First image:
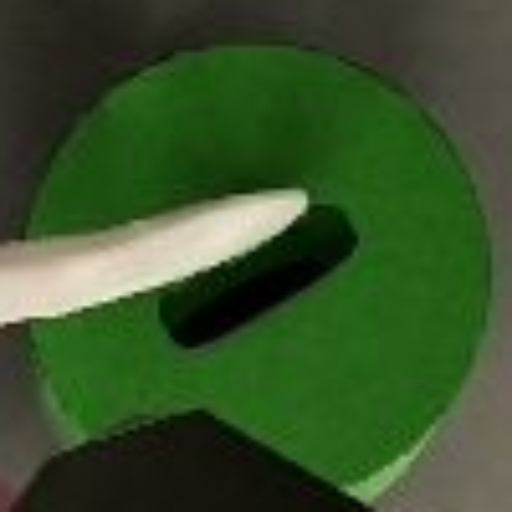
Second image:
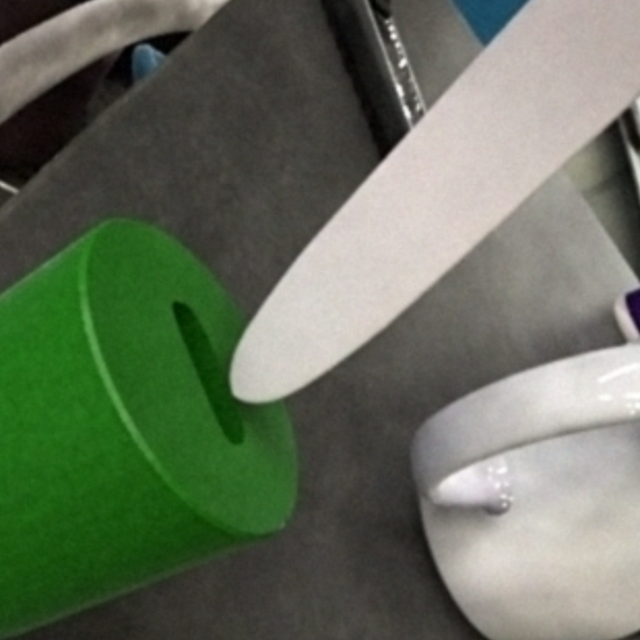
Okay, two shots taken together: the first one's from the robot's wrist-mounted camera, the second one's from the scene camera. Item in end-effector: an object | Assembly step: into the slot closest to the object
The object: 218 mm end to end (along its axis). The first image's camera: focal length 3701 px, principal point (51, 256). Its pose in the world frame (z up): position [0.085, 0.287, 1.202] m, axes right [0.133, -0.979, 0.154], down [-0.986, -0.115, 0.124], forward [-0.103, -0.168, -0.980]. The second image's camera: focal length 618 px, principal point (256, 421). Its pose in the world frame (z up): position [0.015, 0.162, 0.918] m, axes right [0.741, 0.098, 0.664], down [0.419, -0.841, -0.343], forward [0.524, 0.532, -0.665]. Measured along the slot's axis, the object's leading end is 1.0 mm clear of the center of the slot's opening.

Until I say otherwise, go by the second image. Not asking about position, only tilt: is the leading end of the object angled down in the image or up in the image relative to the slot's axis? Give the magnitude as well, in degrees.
down, 17.0 deg
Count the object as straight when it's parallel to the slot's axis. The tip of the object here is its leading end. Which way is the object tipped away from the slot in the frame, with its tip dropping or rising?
dropping
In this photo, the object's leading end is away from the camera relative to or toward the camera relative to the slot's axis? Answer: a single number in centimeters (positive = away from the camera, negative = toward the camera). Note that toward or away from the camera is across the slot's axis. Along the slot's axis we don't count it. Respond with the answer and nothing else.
+0.19
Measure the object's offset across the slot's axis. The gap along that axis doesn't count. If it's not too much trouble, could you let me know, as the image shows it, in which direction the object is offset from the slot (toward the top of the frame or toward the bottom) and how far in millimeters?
Toward the bottom of the frame, 4.2 mm
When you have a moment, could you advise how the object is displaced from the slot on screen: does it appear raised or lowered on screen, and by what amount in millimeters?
Lowered, 4.2 mm
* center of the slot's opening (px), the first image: (254, 270)
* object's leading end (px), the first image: (273, 224)
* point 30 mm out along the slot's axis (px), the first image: (263, 220)
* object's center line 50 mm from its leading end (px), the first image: (156, 248)
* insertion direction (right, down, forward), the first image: [0.03, 0.15, 0.99]
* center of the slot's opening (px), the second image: (210, 372)
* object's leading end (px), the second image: (237, 394)
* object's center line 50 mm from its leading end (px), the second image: (557, 70)
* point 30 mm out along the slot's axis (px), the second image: (427, 256)
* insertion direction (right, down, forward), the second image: [-0.83, 0.40, 0.39]
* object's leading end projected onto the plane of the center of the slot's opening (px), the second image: (231, 397)
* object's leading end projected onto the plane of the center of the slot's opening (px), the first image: (273, 226)
